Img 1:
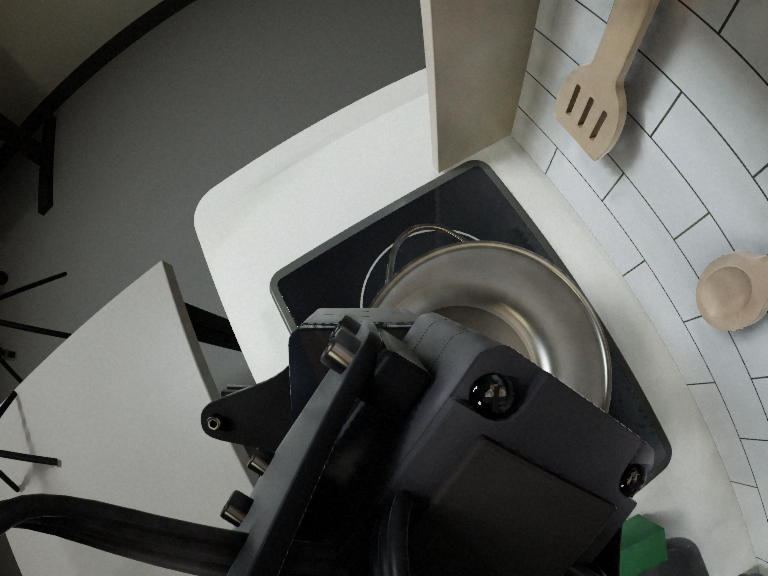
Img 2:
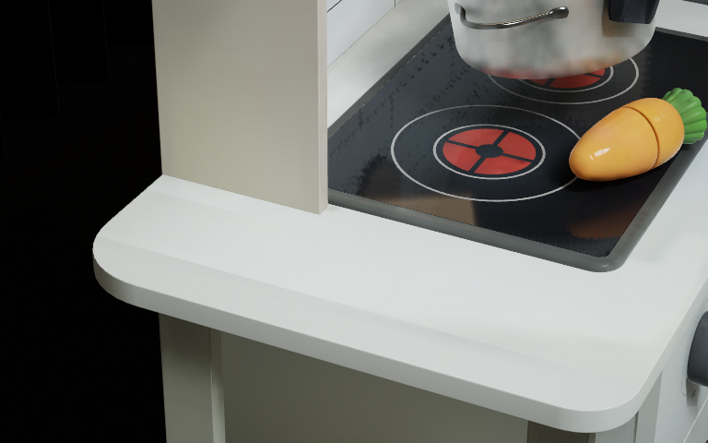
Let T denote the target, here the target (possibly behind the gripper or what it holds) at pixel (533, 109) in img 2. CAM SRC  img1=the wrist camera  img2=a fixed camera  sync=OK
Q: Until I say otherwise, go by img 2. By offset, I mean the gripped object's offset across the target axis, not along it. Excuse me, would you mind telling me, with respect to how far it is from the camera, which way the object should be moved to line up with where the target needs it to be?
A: Farther from the camera
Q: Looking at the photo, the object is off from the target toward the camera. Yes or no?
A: Yes
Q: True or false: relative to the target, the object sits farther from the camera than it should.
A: False
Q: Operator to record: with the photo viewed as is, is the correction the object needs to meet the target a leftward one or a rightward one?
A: Leftward
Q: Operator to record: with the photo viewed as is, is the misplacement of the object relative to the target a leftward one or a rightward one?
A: Rightward
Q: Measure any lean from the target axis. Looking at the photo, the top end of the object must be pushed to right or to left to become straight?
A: right
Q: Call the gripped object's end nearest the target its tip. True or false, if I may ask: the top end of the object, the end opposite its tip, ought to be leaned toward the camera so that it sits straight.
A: True
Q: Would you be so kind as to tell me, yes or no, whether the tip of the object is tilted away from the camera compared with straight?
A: No
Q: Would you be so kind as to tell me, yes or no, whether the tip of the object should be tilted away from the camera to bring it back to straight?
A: Yes
